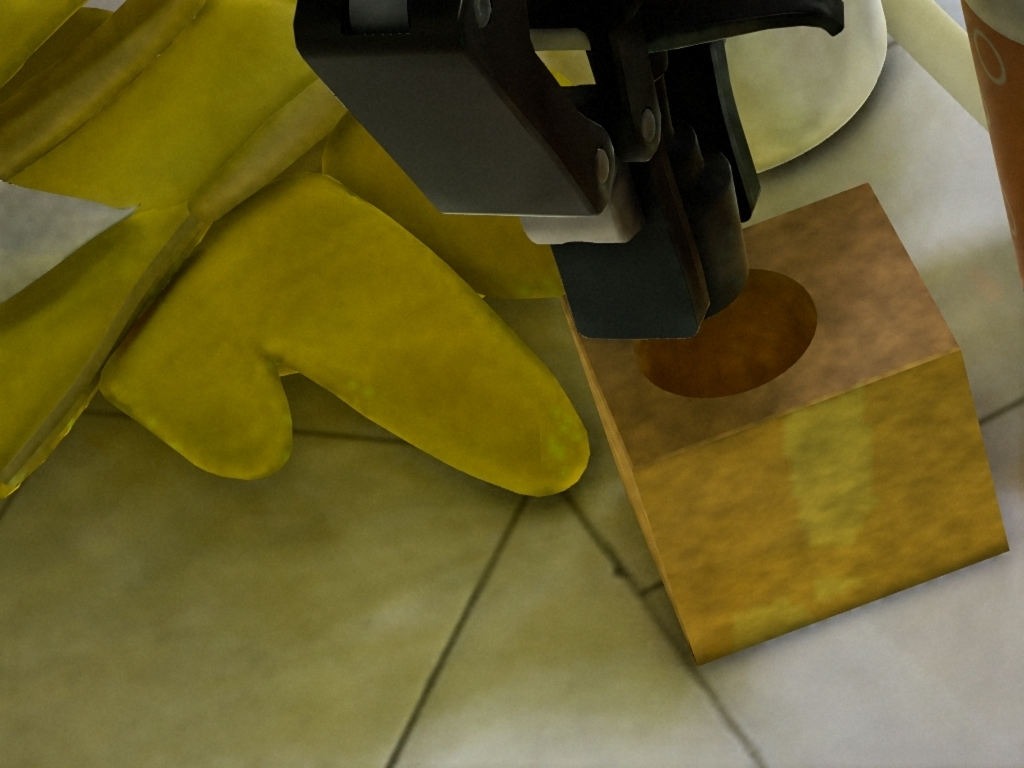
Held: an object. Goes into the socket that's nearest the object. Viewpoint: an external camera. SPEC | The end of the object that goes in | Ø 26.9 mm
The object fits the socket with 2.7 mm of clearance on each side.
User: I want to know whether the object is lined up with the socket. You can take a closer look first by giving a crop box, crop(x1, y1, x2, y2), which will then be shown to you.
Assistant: crop(530, 120, 910, 500)
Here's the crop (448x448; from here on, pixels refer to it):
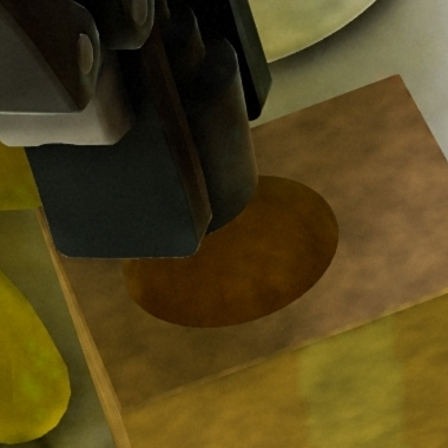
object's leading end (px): [165, 189]
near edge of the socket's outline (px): [251, 321]
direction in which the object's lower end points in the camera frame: [0.18, 0.75, 0.63]
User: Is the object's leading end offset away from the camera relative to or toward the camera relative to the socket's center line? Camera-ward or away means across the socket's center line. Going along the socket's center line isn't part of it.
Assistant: toward
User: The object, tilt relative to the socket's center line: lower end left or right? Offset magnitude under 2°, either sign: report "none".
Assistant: left
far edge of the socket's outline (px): [208, 181]
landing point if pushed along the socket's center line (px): [191, 271]
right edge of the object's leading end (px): [257, 167]
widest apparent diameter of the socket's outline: 221 px
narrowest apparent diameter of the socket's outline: 144 px
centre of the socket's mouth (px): [229, 250]
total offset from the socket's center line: 6.6 mm
